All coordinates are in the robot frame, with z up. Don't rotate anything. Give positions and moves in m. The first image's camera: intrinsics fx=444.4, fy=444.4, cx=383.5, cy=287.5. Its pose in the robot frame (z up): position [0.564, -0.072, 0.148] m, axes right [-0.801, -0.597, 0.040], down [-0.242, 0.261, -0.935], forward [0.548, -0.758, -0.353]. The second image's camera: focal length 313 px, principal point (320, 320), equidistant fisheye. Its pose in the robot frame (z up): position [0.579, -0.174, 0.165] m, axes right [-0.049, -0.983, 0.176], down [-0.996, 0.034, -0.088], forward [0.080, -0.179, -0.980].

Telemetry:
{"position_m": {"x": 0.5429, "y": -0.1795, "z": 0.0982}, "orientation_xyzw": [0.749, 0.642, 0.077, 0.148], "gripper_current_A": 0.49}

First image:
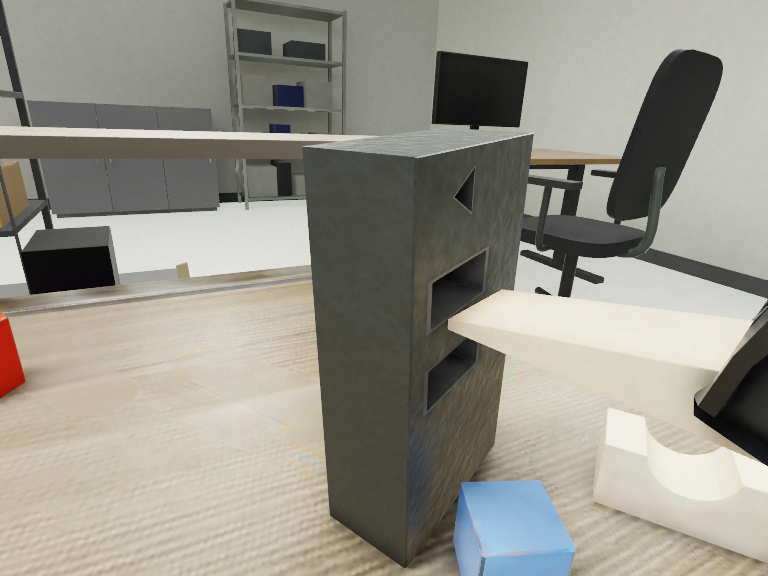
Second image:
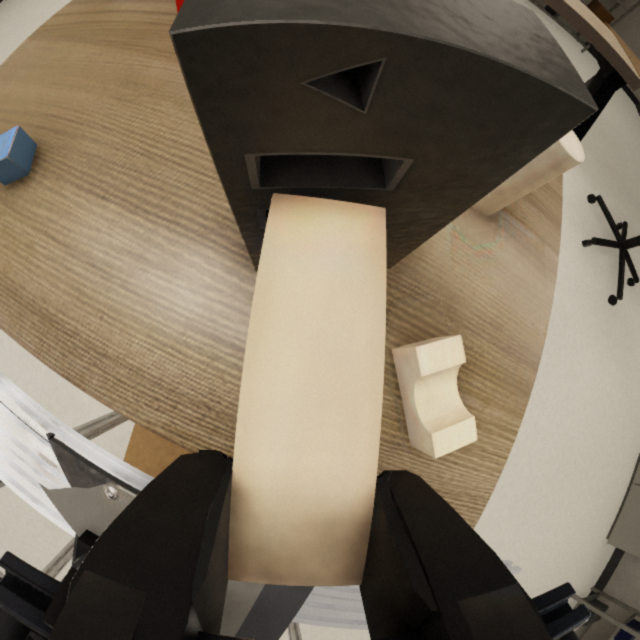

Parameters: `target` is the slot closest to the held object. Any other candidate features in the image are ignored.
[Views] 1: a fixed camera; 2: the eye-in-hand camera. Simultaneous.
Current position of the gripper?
{"x": 0.5429, "y": -0.1795, "z": 0.0982}
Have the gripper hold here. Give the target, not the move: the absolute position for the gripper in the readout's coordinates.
{"x": 0.5429, "y": -0.1795, "z": 0.0982}
